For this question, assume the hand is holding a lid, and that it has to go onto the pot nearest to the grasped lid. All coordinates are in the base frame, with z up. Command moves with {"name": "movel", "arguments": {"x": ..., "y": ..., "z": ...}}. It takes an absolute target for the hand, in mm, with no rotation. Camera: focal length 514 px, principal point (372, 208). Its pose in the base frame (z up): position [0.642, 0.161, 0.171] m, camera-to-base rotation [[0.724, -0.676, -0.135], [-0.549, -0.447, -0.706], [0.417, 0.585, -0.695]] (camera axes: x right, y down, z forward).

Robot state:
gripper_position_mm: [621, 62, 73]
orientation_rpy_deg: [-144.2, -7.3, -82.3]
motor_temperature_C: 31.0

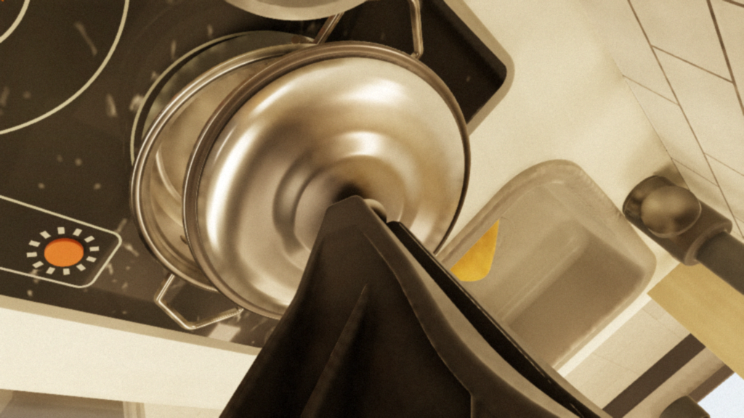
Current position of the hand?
[621, 62, 73]

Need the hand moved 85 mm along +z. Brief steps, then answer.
Now at [621, 62, 73]
Move by [0, 0, 85]
x: 621 + 0 = 621
y: 62 + 0 = 62
z: 73 + 85 = 158
So: {"name": "movel", "arguments": {"x": 621, "y": 62, "z": 158}}

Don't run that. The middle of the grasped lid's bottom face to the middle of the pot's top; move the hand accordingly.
{"name": "movel", "arguments": {"x": 608, "y": 60, "z": 51}}
